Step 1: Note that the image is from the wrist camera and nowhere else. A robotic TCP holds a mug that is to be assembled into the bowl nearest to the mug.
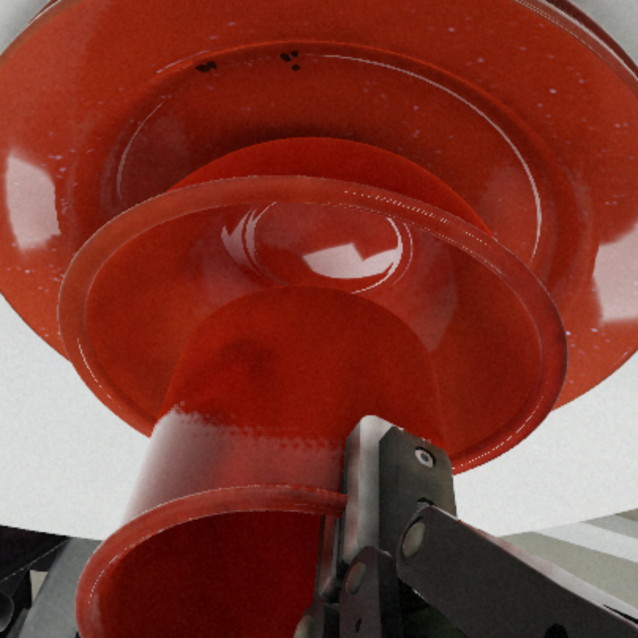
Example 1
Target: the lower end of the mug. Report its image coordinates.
[307, 385]
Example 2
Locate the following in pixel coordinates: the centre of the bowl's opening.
[308, 369]
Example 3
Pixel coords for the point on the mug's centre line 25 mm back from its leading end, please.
[301, 446]
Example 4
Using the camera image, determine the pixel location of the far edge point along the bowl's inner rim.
[292, 478]
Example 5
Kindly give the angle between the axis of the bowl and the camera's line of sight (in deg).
56°
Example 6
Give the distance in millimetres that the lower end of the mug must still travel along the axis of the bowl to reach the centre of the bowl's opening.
13.8 mm
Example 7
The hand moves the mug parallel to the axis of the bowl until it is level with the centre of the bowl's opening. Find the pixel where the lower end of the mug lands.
[313, 349]
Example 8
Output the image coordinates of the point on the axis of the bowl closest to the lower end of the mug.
[302, 405]
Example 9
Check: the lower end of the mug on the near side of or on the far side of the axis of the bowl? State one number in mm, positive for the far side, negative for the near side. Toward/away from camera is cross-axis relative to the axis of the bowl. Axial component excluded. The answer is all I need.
-11.7
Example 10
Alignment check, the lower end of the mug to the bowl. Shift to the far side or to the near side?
Far side
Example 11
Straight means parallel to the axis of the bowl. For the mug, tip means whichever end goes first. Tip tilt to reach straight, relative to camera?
14° toward the camera.
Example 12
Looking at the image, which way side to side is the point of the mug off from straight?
Left
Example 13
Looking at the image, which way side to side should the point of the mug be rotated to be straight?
Right
